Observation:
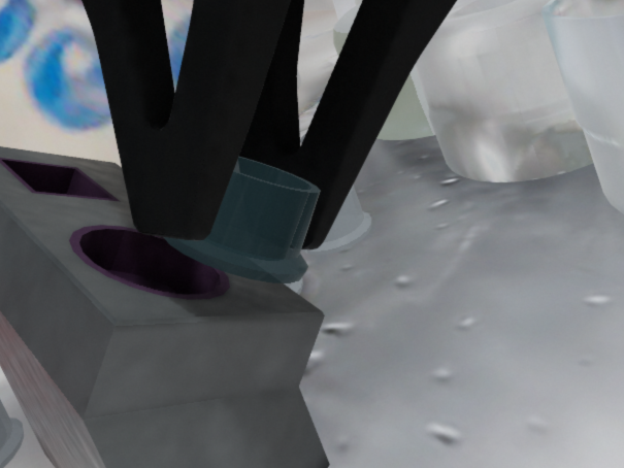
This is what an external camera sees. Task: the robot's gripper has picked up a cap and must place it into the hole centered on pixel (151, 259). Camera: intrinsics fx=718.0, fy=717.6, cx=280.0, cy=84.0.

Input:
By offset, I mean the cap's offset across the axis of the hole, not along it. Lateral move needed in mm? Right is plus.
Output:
-11.7 mm

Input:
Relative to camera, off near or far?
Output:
Near

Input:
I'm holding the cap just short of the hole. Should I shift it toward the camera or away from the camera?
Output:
I should shift it away from the camera.

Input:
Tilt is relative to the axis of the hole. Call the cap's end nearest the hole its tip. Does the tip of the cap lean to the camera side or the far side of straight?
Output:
It leans to the camera side, by 2.6°.

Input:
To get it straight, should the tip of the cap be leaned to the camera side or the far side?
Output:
Lean it 2.6° to the far side.
